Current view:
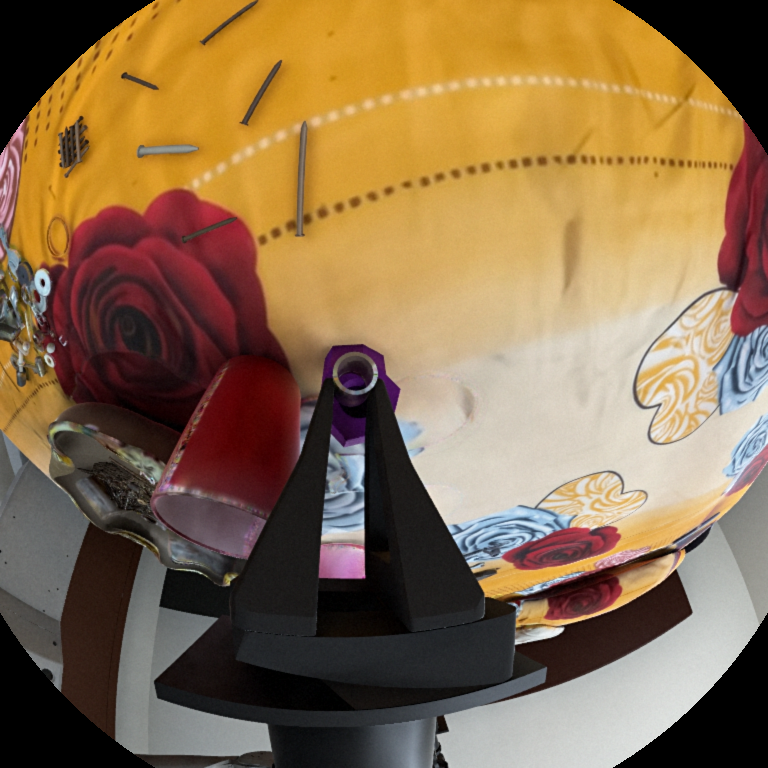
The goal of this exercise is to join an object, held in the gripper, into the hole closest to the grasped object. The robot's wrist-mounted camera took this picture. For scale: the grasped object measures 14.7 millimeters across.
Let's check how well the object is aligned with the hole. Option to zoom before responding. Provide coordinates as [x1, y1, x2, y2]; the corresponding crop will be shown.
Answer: [290, 350, 390, 450]
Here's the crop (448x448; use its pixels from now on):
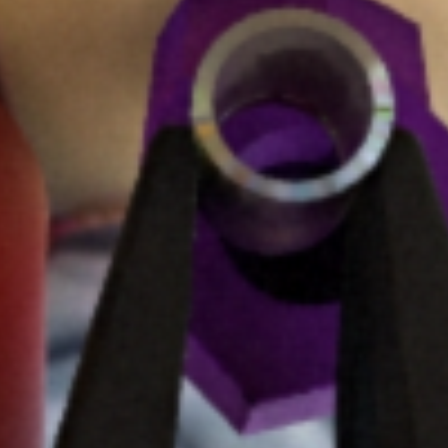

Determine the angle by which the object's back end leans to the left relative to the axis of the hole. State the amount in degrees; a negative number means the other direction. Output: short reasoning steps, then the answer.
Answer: Leading end at (272, 170)
10 mm back along its center line: (282, 139)
If it were straight, that would be at (281, 132)
The difference has a component of 2.6 px to the right
At about 12.5 px/mm, that's 2.6 / 12.5 = 0.2 mm
Its back end leans asin(0.2 / 10) = 1° that way, so its leading end points to the left
Final answer: -1

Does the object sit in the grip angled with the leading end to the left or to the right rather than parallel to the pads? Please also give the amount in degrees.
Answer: 1° right

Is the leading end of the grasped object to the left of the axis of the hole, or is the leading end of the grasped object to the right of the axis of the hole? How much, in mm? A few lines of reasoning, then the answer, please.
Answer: Leading end at (272, 170), hole at (309, 214)
Gap along the axis ≈ 10.5 mm
Pushed straight in, it lands at (264, 204)
Its miss has a component of 45.6 px to the left
Scale that way ≈ 10.63 px/mm
Offset = 45.6 / 10.63 = 4.3 mm
Final answer: 4.3 mm left

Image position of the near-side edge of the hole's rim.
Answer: (285, 302)

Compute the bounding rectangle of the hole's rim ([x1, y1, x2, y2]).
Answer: [216, 126, 401, 305]

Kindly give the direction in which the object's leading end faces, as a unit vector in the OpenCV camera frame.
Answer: [-0.18, 0.26, 0.95]

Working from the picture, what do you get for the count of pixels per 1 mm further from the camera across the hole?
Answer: 10.2

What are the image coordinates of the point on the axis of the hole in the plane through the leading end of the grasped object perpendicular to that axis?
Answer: (321, 181)
